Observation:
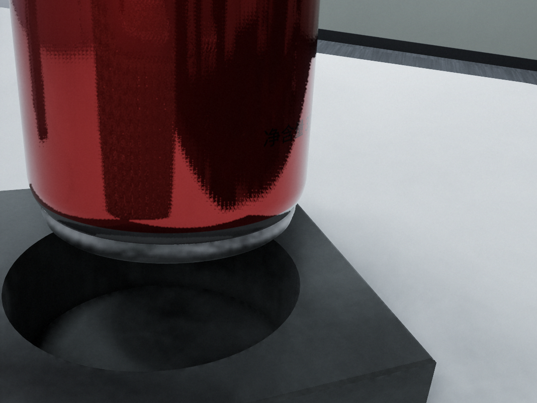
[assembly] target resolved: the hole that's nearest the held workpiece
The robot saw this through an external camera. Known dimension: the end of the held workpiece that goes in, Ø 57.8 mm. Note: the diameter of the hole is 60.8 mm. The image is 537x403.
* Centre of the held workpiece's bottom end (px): (174, 210)
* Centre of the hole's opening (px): (159, 273)
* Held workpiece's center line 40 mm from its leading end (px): (172, 24)
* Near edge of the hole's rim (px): (157, 371)
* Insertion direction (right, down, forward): [-0.11, 0.88, 0.46]
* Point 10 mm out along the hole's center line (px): (158, 233)
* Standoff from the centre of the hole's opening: 9.9 mm
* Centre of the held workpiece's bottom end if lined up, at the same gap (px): (158, 233)
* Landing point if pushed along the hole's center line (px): (173, 248)

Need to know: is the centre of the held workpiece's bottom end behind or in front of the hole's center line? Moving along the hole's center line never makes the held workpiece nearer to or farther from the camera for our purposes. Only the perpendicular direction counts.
Behind

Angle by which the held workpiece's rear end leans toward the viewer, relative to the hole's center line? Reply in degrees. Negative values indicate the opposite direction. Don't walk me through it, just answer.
-5

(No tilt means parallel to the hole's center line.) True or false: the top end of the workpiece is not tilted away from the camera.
False

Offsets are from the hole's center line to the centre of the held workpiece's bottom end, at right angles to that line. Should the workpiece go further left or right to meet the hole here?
left

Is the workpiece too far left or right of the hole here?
right
